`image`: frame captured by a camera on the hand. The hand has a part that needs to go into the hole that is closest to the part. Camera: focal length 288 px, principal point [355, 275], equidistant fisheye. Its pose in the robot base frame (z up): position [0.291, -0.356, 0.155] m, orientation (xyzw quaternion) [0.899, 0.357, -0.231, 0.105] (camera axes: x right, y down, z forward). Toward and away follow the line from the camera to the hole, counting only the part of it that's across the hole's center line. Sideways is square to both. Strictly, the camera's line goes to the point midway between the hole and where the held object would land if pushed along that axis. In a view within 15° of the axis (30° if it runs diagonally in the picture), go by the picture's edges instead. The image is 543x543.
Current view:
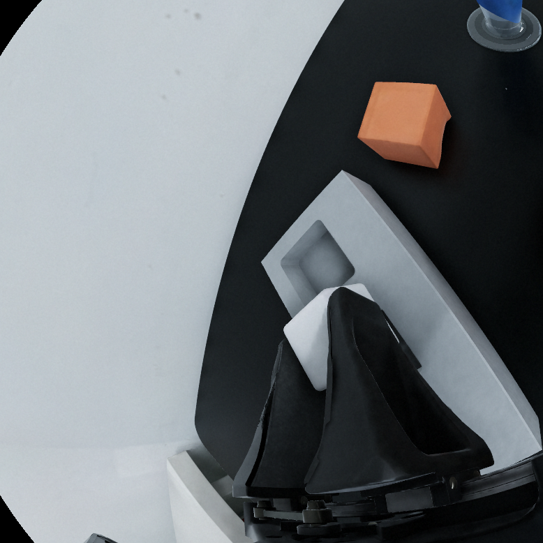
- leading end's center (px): [358, 330]
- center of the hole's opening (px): [372, 357]
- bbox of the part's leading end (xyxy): [321, 281, 402, 373]
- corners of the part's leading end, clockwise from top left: [321, 318], [364, 281], [402, 343], [353, 373]
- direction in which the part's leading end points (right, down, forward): [0.58, -0.06, 0.81]
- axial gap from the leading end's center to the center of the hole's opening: 8 mm
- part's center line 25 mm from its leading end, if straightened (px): [327, 342]
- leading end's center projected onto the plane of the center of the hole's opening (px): [366, 327]

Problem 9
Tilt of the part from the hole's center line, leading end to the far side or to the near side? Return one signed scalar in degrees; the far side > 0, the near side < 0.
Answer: -6

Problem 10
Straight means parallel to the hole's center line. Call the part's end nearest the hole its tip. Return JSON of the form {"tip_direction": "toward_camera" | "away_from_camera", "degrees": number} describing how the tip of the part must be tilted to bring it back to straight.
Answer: {"tip_direction": "away_from_camera", "degrees": 6}

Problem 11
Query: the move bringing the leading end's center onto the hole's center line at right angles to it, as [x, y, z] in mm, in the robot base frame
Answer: [12.8, -8.2, 0.0]

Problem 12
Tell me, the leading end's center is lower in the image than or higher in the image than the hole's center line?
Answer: higher

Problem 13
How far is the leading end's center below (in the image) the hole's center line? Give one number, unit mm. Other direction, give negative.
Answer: -15

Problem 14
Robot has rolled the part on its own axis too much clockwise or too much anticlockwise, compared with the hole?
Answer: clockwise

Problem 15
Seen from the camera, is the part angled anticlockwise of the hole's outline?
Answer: No

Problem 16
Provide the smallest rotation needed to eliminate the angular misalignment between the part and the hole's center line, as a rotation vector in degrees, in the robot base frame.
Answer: [-6, 3, 0]

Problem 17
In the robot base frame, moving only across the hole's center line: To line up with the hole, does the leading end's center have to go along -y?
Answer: yes
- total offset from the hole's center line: 15 mm
